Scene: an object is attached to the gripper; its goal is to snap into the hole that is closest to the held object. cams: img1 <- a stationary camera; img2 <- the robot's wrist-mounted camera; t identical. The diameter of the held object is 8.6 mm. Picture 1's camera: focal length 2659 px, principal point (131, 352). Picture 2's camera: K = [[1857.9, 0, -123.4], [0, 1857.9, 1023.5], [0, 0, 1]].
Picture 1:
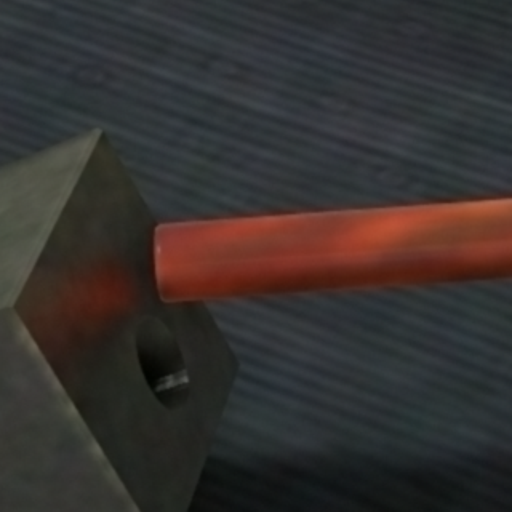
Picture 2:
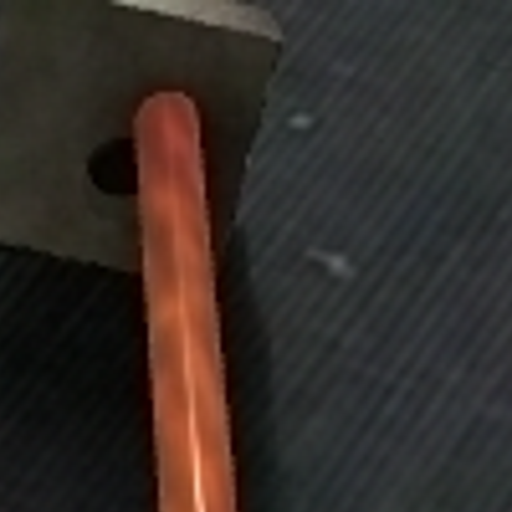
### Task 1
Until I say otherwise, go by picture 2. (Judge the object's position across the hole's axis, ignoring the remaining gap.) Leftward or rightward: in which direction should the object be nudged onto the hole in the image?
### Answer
Leftward

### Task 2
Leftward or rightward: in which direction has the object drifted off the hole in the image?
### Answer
Rightward

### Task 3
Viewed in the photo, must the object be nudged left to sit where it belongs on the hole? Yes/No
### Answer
Yes

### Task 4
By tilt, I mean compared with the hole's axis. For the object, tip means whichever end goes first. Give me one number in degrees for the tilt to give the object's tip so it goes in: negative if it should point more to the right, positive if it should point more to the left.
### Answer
-5°

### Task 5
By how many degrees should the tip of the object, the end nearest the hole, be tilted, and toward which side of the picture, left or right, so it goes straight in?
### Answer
5° to the right

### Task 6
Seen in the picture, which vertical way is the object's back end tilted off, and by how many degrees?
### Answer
Down, 23°

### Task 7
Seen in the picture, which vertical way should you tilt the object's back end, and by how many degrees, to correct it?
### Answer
Up, 23°

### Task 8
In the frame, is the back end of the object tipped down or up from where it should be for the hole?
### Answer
down

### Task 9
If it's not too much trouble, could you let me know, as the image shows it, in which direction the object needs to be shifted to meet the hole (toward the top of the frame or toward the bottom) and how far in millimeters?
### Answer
Toward the bottom of the frame, 8.6 mm

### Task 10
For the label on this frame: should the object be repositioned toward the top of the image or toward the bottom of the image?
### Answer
Bottom

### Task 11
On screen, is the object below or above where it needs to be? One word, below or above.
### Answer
above
